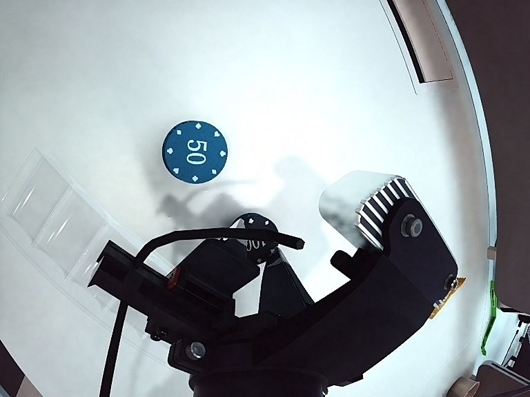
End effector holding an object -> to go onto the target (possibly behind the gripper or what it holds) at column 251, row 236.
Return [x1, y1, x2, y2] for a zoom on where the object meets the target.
[210, 170, 310, 270]
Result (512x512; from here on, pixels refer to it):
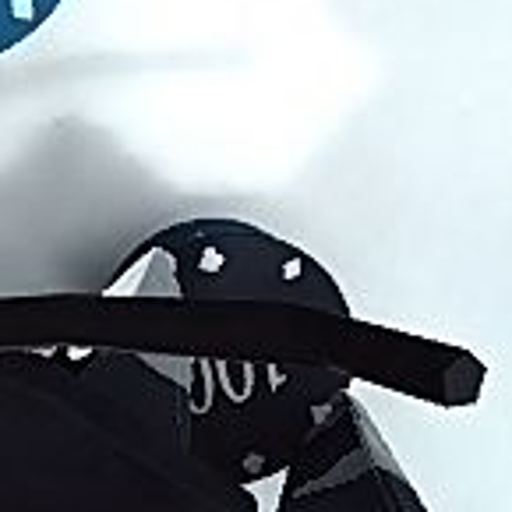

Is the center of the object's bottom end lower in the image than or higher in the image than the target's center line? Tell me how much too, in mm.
2.6 mm higher

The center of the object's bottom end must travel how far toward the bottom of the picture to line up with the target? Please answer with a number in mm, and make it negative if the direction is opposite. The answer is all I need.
+2.6

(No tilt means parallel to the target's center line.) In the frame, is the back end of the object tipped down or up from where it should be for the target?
down

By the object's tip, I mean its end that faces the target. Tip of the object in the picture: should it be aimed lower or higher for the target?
lower
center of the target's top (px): (215, 339)
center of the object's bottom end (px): (226, 358)
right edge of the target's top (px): (328, 331)
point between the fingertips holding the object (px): (235, 353)
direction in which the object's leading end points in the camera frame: [-0.34, -0.16, 0.93]
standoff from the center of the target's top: 23.0 mm
